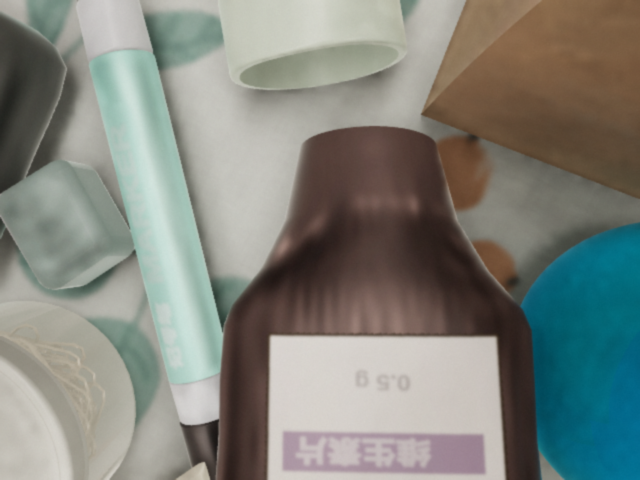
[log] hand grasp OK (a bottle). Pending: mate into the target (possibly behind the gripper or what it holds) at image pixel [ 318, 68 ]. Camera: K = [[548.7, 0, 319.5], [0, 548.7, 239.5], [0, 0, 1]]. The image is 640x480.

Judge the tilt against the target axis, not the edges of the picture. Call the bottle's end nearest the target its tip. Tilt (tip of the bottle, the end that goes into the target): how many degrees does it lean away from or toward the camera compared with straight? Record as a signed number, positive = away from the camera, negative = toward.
16°

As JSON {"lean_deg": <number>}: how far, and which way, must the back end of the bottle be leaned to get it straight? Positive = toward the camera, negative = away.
{"lean_deg": -16}

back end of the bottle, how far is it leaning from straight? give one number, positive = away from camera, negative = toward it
-16°

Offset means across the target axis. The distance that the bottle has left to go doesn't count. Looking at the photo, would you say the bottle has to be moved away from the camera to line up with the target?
No

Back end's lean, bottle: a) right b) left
b

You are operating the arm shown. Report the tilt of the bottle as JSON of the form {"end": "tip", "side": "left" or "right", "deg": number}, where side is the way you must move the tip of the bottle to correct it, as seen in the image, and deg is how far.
{"end": "tip", "side": "left", "deg": 8}

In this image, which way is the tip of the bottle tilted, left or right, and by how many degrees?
Right, 8 degrees

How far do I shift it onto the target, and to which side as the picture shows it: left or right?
8.5 mm to the left

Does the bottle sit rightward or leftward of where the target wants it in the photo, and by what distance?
Rightward, 8.5 mm

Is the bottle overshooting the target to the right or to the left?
right
